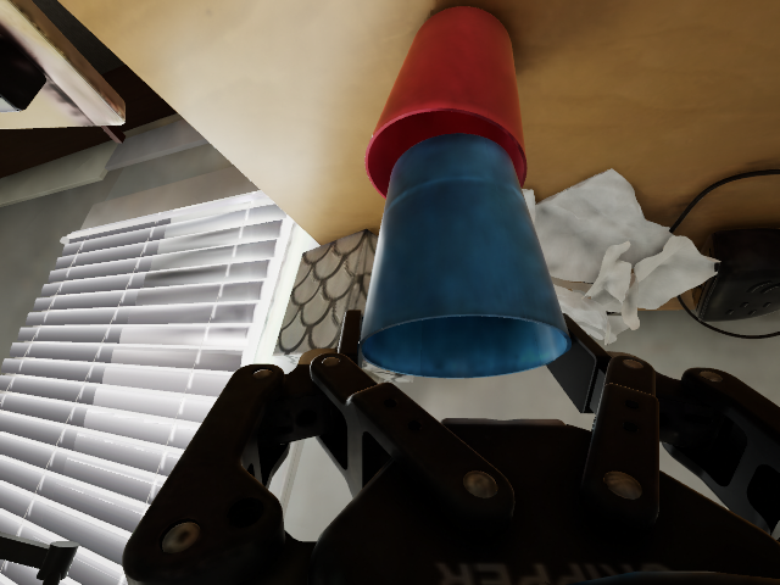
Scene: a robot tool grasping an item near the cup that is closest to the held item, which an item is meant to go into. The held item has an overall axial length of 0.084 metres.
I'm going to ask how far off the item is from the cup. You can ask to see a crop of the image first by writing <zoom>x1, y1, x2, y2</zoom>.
<zoom>270, 40, 650, 420</zoom>
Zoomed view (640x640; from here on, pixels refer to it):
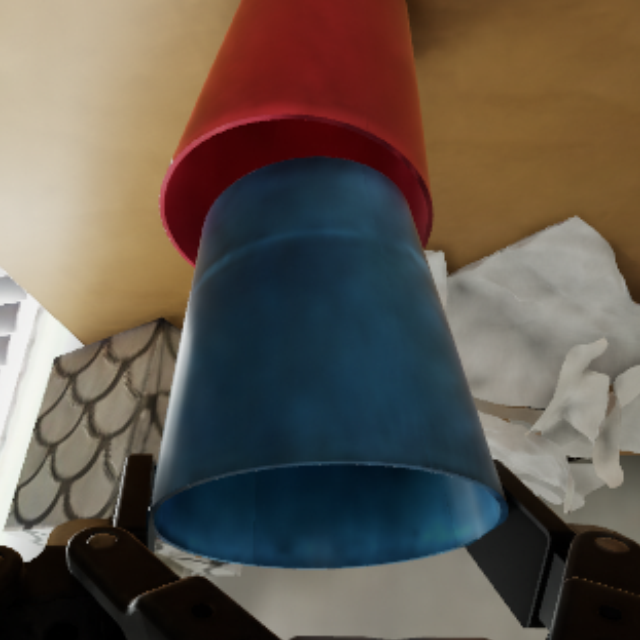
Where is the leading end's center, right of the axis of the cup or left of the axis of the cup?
Right
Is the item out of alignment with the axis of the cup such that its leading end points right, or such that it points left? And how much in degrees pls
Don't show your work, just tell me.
8.5° left
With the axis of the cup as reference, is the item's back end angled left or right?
Right
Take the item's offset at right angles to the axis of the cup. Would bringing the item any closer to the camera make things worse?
Yes
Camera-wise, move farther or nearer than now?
Farther
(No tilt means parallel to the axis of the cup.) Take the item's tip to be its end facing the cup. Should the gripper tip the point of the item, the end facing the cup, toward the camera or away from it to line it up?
Toward the camera
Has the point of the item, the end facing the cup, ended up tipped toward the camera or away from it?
Away from it
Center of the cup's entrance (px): (291, 226)
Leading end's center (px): (304, 236)
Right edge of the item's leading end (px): (408, 236)
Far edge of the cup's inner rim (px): (281, 300)
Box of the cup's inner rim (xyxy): [165, 119, 427, 302]
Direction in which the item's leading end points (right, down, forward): [0.02, -0.90, 0.44]
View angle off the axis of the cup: 49.1°
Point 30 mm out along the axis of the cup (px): (278, 313)
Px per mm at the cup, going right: 3.5
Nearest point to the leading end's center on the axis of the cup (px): (288, 243)
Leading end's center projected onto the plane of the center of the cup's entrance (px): (306, 218)
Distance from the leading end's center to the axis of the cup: 5 mm
